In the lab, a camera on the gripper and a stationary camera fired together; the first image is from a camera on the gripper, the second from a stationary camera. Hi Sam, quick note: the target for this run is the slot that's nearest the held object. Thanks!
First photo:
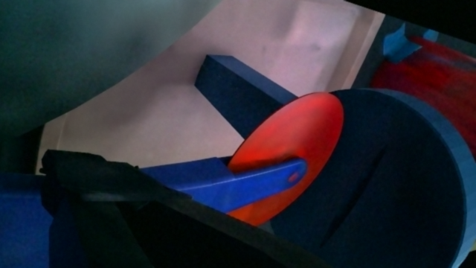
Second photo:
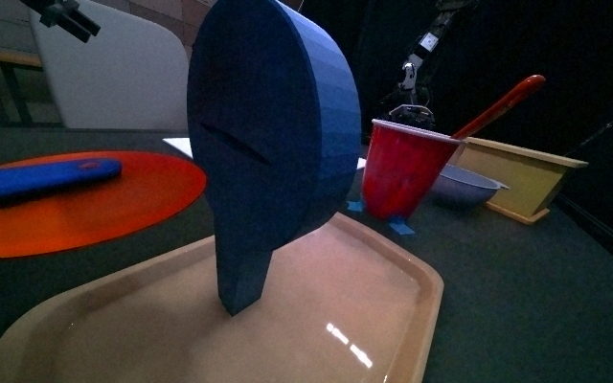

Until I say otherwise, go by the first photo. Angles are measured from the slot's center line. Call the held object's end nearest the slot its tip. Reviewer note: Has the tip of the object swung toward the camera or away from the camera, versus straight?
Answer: The tip has swung 2° toward the camera.
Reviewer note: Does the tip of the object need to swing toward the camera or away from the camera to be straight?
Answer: The tip needs to swing 2° away from the camera.
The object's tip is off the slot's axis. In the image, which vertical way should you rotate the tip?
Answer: Up
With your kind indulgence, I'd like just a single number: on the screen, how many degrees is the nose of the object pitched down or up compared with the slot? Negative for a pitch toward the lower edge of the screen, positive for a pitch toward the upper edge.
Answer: -3°
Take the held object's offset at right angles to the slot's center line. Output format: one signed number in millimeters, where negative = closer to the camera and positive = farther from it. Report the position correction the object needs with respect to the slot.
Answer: -0.8
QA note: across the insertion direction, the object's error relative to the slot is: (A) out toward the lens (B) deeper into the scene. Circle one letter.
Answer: B
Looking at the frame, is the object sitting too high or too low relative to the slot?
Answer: Too high
